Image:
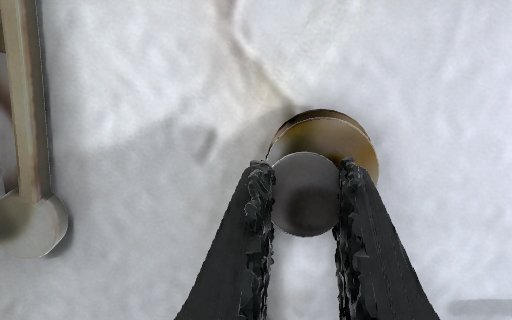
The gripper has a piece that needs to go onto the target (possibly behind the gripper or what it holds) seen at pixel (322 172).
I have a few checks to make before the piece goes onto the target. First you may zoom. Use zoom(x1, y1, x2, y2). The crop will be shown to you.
zoom(210, 70, 440, 300)
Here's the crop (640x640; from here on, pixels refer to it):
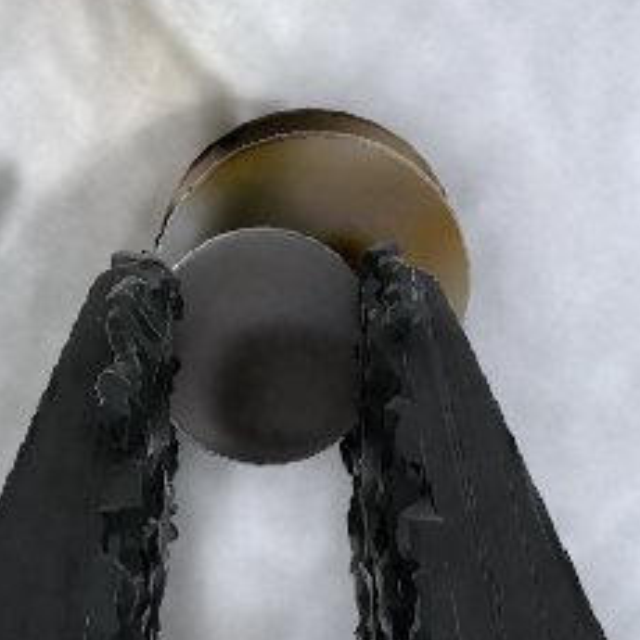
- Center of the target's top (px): [311, 286]
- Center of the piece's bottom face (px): [261, 341]
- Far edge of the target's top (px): [321, 429]
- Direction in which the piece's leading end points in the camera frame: [0.08, -0.08, 0.99]
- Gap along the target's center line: 3.6 mm
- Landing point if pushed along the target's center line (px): [261, 323]

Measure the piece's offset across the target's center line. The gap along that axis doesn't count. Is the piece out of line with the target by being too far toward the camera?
No

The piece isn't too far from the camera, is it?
Yes, it is.

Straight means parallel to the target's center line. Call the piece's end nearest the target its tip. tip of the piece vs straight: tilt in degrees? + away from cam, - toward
+14.3°

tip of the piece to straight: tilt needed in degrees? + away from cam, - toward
-14.3°

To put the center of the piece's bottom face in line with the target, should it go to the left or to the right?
Right

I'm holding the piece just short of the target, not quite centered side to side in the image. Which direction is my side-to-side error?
Leftward.

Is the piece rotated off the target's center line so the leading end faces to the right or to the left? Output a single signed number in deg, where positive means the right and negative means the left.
-1.4
